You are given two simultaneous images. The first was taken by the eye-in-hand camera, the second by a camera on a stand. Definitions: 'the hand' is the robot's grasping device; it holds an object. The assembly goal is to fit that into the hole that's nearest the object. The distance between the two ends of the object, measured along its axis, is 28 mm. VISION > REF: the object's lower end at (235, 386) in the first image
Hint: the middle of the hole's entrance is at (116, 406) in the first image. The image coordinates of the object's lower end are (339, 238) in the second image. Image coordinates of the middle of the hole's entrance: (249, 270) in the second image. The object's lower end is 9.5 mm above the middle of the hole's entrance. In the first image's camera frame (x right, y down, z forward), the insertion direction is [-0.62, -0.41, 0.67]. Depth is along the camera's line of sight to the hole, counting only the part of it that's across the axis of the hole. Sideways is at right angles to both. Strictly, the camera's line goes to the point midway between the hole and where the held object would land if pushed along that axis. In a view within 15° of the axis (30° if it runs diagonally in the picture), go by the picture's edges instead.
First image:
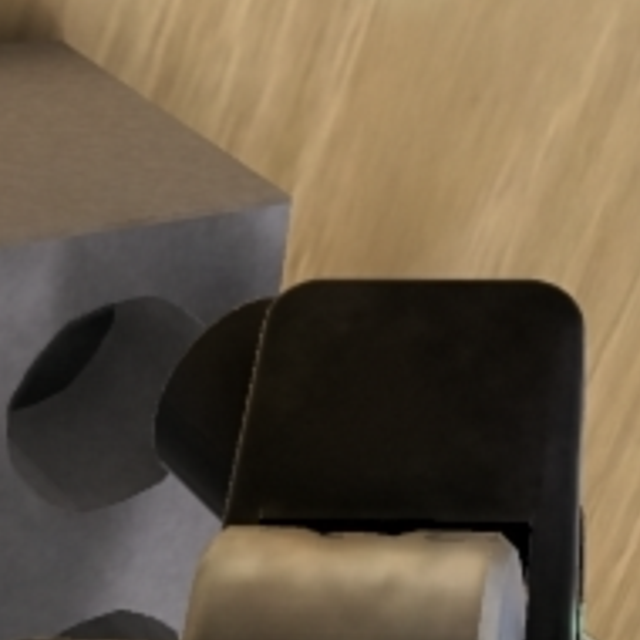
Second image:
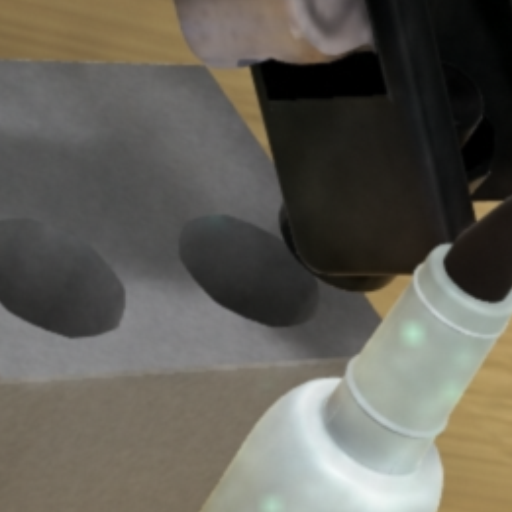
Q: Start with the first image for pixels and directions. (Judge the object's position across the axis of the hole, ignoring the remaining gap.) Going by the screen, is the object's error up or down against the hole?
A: The error is up on the screen.
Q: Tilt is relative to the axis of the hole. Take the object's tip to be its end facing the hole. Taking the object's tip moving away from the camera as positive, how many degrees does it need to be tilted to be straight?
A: 10.8°
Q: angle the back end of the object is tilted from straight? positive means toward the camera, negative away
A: -10.8°
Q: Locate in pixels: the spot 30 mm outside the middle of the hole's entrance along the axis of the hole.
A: (334, 606)
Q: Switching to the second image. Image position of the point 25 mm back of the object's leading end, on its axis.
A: (435, 106)
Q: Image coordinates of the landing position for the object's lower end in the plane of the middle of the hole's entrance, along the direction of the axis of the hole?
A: (303, 294)
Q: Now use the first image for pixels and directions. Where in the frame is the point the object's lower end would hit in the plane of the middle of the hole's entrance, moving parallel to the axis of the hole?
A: (170, 333)
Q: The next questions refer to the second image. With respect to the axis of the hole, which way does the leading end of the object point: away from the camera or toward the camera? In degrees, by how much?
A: Away, 10.6 degrees
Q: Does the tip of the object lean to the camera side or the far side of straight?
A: It leans to the far side, by 10.6°.
